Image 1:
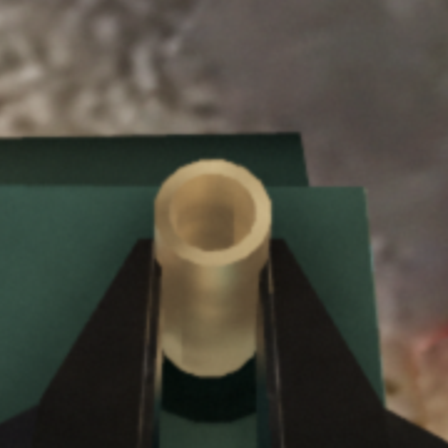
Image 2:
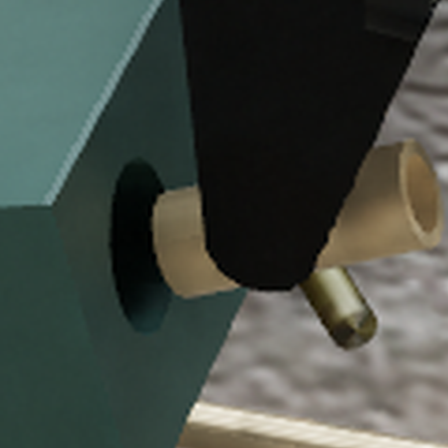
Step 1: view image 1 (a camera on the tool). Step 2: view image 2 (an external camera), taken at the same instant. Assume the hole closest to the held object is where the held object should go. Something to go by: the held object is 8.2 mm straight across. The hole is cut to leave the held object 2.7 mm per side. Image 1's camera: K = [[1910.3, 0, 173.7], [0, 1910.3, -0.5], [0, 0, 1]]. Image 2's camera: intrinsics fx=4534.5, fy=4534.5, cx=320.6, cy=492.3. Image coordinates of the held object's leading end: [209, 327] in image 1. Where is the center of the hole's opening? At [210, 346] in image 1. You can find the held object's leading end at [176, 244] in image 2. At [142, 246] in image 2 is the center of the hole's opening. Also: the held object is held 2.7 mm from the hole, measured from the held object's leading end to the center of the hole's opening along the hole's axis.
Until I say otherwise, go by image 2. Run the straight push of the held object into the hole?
No. Tilt the held object's tail end 8° toward the bottom of the picture and 3° to the far side, pivoting on its leading end. Then slide it straight in.
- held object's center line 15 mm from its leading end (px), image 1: [211, 246]
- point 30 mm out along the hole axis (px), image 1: [226, 120]
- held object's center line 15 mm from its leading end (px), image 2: [353, 208]
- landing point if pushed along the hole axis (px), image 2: [143, 246]
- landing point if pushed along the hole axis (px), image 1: [208, 345]
